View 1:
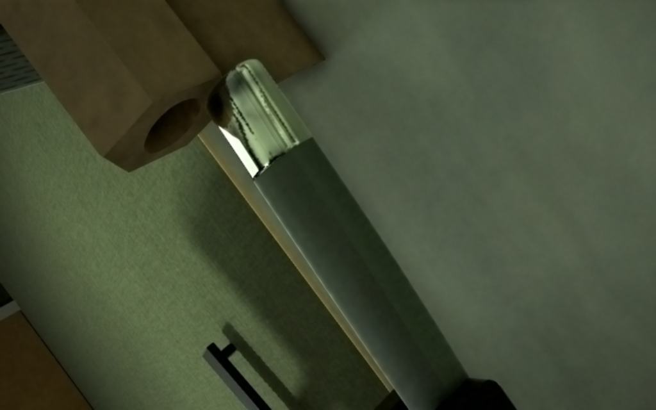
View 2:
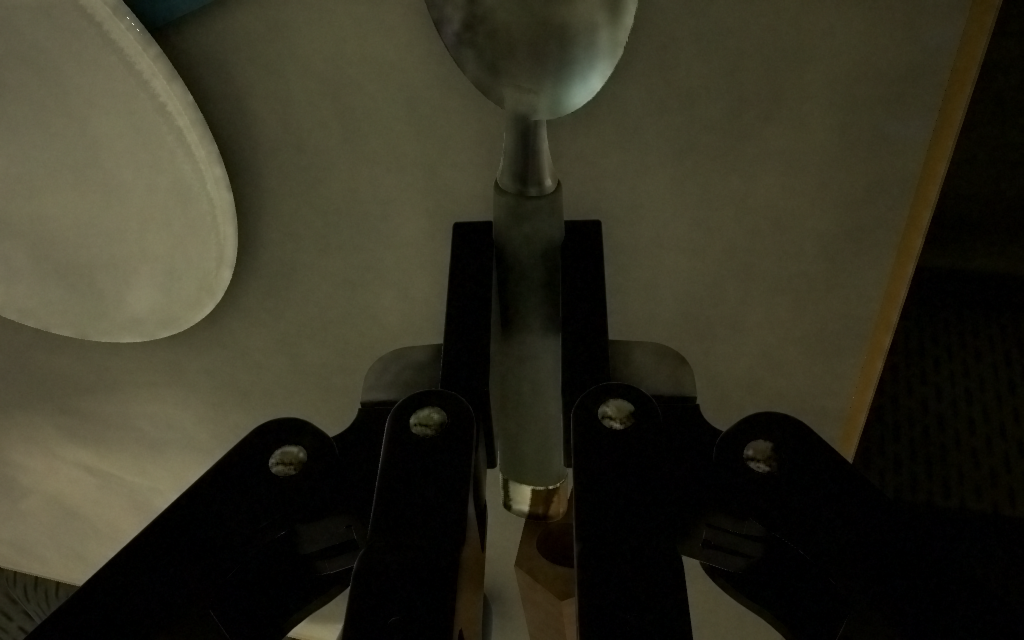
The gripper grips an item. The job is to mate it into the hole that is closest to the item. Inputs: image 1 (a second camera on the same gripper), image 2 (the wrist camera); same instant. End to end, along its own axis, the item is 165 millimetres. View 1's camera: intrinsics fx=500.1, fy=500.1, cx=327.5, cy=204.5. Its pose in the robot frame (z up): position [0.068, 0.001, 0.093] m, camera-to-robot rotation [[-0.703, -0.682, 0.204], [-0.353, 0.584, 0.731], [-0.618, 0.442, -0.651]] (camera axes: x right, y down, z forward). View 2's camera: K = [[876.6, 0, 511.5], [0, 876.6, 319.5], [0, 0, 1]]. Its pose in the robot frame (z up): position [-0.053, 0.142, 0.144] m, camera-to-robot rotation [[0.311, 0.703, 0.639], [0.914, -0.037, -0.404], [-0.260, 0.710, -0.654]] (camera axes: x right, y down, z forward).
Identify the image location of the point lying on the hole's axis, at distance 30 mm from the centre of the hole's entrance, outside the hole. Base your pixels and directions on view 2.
(563, 471)
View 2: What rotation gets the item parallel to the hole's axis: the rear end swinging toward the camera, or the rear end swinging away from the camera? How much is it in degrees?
Away, 3°
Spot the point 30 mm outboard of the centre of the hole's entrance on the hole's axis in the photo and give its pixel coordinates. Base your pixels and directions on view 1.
(270, 255)
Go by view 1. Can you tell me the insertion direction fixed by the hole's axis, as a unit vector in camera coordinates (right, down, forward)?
[-0.61, -0.79, 0.04]
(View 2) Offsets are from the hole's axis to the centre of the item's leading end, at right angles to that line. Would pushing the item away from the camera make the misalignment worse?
Yes
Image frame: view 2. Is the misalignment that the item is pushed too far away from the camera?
Yes
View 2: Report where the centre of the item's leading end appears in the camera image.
(534, 505)
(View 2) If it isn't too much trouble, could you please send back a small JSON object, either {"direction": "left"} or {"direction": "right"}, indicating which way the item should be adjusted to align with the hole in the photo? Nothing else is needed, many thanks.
{"direction": "right"}
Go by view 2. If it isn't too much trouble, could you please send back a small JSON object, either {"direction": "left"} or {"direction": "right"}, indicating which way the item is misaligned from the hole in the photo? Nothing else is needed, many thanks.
{"direction": "left"}
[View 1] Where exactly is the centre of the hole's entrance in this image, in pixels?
(172, 126)
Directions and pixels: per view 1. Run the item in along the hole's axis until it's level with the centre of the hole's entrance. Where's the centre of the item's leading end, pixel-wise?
(225, 77)
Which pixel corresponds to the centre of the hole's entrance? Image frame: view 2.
(572, 545)
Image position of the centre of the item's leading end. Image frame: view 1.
(228, 81)
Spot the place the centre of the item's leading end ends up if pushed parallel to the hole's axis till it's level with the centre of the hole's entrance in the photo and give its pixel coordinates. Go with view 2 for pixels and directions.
(534, 507)
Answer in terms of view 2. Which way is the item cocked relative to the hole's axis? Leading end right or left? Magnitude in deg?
Left, 4°
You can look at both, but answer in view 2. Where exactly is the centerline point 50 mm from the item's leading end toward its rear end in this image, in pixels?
(531, 374)
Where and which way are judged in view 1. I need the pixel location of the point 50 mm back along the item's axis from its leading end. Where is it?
(384, 313)
